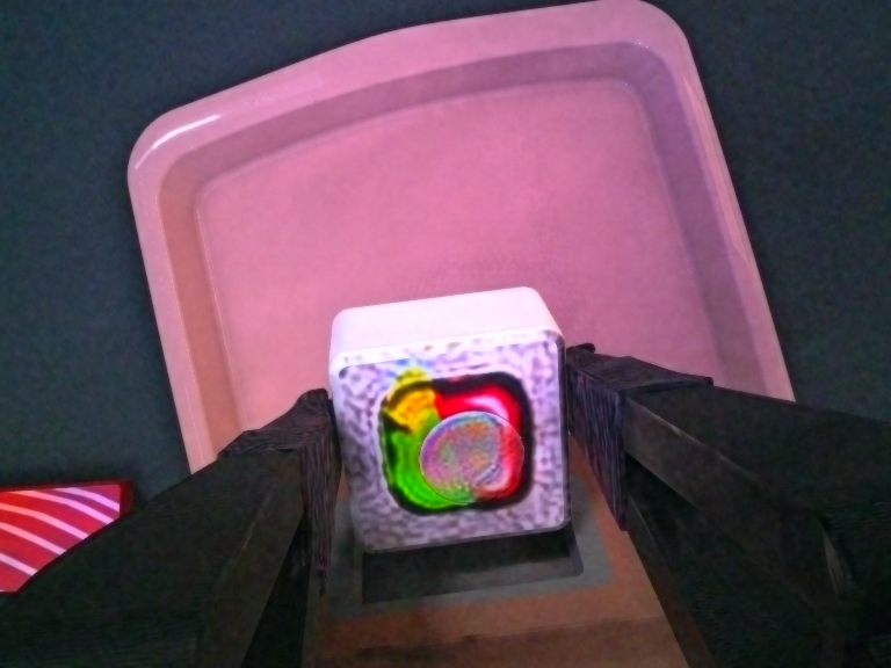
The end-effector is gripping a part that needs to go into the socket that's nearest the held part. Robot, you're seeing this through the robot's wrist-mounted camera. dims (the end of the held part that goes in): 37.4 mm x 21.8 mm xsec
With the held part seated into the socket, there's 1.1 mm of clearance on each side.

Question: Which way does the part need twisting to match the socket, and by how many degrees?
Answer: Clockwise, 1.5°

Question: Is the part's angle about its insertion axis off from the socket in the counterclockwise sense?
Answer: Yes.

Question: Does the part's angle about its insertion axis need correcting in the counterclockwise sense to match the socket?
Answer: No.

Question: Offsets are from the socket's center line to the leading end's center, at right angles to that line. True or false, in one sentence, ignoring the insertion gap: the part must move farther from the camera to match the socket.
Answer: False, it must not move farther from the camera.

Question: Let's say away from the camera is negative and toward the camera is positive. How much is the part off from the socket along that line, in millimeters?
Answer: -3.5 mm

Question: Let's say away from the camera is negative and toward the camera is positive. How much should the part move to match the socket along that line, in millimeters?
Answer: +3.5 mm

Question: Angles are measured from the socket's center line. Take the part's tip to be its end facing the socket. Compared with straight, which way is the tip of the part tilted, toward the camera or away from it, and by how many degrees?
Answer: Toward the camera, 9.8°

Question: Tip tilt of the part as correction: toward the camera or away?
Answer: As correction, the tip should be tilted 9.8° away from the camera.

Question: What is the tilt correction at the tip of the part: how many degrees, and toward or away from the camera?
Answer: 9.8° away from the camera
